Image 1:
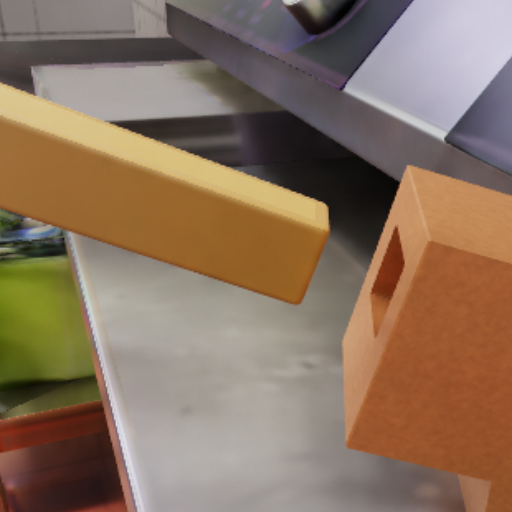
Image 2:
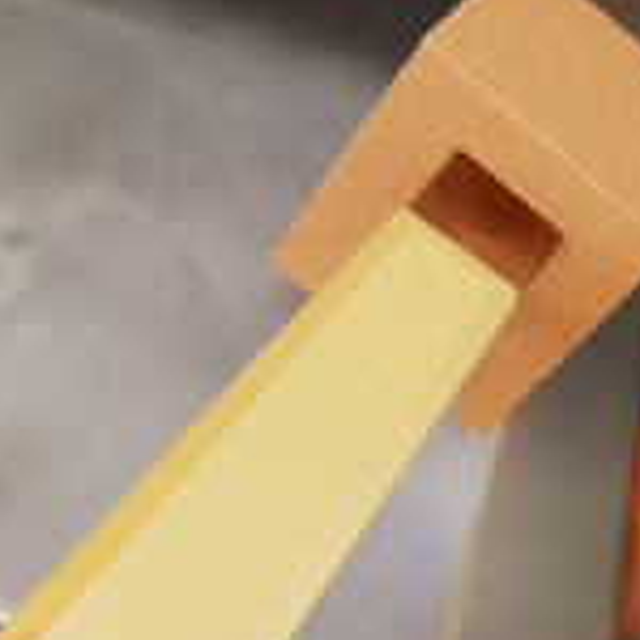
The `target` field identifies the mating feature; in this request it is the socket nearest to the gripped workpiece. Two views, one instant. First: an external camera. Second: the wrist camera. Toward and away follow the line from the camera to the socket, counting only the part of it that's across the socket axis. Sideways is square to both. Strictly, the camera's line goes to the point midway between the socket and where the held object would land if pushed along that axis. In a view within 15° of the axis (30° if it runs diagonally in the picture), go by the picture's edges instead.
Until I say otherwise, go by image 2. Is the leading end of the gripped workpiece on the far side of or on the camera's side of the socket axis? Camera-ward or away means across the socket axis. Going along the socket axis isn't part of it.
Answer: Camera's side
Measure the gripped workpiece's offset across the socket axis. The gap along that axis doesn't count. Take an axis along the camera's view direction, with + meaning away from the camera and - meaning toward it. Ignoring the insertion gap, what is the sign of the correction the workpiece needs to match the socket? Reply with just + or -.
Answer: +
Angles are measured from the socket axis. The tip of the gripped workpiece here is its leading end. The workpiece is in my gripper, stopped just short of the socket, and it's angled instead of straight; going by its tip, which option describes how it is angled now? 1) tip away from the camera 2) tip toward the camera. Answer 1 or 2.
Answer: 1
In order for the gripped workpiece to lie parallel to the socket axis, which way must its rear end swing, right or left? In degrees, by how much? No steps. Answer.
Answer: 0 degrees
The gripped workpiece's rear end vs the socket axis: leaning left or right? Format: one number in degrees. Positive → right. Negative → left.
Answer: 0
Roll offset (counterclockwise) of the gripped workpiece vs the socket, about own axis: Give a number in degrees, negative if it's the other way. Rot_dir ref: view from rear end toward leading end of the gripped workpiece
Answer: 5
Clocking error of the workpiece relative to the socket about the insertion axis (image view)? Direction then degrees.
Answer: CCW 5 deg
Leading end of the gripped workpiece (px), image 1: (316, 254)
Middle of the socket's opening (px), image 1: (386, 280)
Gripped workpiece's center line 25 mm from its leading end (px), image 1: (229, 224)
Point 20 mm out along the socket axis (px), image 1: (317, 261)
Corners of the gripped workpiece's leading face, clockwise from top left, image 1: (329, 203), (333, 231), (302, 308), (301, 274)
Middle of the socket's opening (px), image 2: (481, 235)
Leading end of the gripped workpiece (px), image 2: (432, 289)
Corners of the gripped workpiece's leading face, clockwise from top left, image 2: (402, 199), (524, 287), (460, 374), (345, 291)
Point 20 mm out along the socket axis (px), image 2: (432, 295)
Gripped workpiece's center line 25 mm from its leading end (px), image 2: (369, 368)
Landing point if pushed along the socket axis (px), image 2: (482, 227)
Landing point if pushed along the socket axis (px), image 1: (387, 274)
